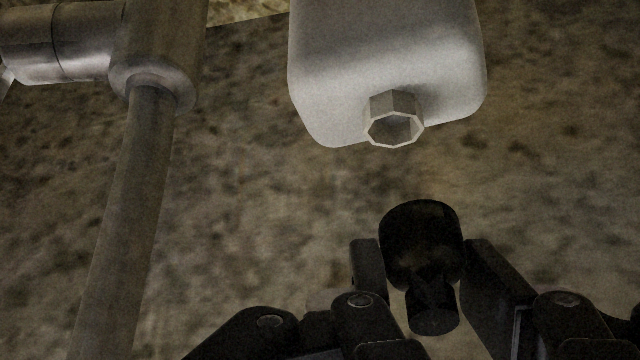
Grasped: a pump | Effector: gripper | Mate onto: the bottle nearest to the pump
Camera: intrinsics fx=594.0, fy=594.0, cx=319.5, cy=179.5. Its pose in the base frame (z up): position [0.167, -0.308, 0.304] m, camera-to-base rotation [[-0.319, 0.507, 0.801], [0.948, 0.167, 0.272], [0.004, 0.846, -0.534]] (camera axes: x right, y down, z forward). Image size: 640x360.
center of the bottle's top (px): (393,130)
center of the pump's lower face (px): (418,226)
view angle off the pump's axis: 55°
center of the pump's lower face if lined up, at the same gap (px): (402,230)
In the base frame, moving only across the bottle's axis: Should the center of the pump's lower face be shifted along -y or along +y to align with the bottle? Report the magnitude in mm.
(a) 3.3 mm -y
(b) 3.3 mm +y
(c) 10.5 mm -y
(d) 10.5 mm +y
a
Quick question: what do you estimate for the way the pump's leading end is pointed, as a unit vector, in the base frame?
[0.15, 0.03, -0.99]
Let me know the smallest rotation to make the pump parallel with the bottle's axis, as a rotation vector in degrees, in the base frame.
[-2, 8, 0]
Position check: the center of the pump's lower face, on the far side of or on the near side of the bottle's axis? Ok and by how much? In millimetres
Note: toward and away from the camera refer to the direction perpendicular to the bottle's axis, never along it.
near side, 1.7 mm
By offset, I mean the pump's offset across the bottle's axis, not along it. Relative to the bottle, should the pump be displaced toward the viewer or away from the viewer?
Away from the viewer
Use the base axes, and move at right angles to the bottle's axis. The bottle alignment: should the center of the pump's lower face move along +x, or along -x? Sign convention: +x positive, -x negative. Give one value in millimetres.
3.7
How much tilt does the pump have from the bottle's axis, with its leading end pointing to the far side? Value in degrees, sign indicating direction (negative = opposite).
8
